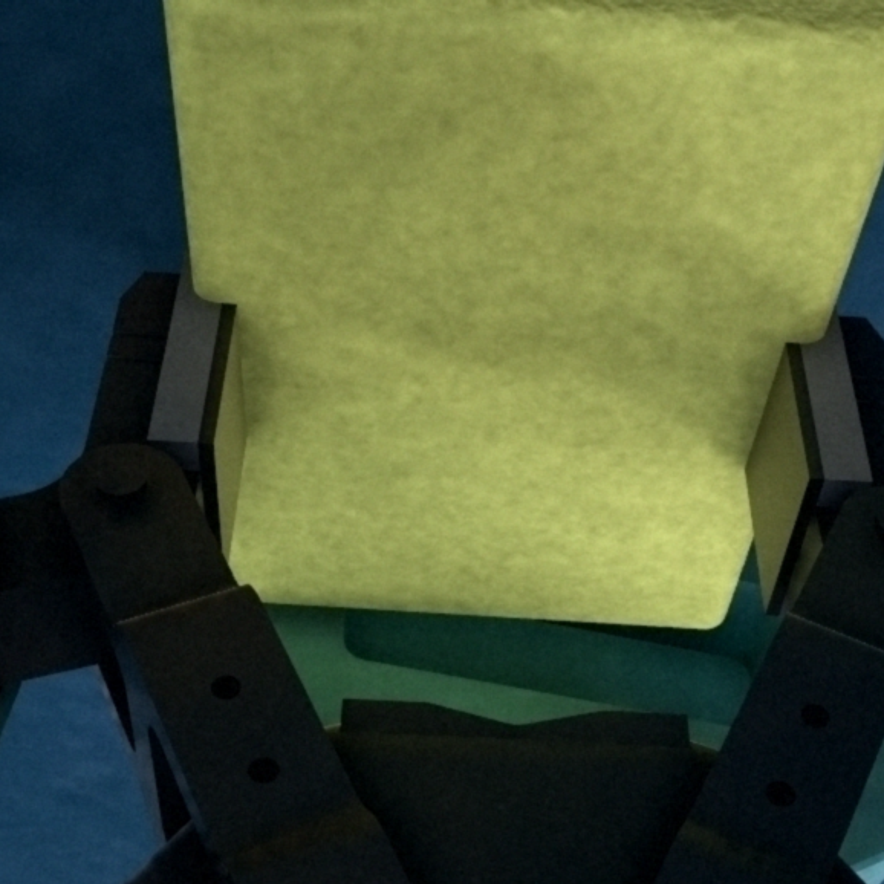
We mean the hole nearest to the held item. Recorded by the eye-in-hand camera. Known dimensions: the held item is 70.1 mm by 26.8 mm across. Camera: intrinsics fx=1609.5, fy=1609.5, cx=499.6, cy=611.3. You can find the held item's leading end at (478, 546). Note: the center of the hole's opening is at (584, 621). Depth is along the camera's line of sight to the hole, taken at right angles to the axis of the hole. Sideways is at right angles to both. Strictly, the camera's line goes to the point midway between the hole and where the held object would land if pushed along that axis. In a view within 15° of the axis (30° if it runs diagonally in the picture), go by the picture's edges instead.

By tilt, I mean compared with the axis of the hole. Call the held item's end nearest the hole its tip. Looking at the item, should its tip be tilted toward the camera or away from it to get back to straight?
toward
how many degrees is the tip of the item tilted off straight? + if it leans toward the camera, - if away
-8°
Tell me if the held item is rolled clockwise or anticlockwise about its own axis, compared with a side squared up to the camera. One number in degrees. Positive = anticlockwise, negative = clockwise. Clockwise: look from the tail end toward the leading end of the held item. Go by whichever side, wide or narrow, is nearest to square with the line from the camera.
4
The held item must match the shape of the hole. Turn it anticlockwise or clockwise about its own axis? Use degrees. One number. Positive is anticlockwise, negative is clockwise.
0
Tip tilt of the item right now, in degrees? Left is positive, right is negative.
-10°
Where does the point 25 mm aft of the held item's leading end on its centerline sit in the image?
(491, 434)
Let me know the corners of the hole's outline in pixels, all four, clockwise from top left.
(355, 502), (796, 591), (816, 742), (341, 655)
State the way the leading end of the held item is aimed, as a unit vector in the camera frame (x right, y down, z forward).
[-0.08, 0.56, 0.82]
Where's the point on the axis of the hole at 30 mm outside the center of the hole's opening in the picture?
(656, 491)
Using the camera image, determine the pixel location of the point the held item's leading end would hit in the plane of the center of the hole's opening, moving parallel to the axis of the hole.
(463, 581)
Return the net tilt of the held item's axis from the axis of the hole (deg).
13
